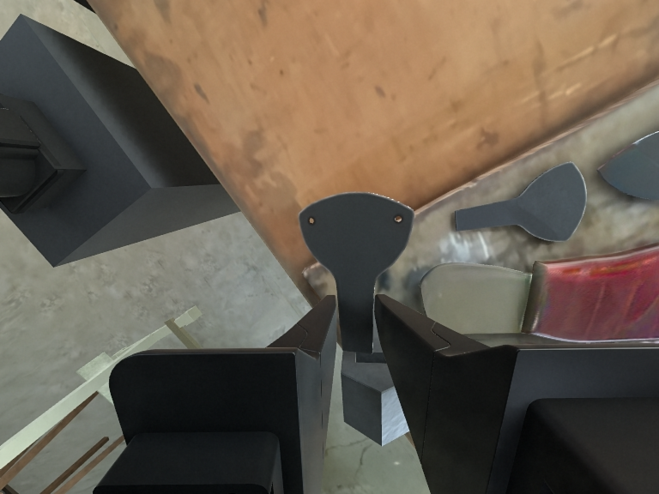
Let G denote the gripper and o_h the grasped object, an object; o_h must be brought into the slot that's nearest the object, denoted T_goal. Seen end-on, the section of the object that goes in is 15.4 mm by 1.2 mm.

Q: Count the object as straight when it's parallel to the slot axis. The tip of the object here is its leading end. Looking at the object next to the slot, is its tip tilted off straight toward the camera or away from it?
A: Its tip is tilted off toward the camera.
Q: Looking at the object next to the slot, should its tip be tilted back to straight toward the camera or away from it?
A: Its tip should be tilted back away from the camera.
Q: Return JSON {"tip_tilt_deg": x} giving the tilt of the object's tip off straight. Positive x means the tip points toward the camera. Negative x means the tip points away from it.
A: {"tip_tilt_deg": 5}
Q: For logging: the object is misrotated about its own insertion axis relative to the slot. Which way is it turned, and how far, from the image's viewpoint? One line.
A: clockwise 9 degrees
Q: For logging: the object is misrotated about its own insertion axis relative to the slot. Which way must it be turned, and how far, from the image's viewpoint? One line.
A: counterclockwise 9 degrees
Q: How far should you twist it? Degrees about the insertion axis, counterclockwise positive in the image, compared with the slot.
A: +9
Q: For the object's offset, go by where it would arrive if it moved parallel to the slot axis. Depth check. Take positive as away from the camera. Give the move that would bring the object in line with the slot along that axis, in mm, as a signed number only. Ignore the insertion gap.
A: +3
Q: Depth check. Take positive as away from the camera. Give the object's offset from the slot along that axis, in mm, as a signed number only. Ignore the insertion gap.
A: -3
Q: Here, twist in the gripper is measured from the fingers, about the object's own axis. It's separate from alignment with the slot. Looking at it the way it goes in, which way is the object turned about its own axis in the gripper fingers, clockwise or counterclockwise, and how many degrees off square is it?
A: 16° clockwise
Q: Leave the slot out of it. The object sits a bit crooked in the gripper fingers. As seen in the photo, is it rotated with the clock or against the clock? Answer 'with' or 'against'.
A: with
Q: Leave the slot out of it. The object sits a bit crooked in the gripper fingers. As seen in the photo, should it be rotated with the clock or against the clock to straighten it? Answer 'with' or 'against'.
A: against
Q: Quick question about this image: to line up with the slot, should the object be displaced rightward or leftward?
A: It should be displaced rightward.
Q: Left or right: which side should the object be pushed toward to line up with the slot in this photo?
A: right
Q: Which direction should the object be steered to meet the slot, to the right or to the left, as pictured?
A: It should be steered to the right.
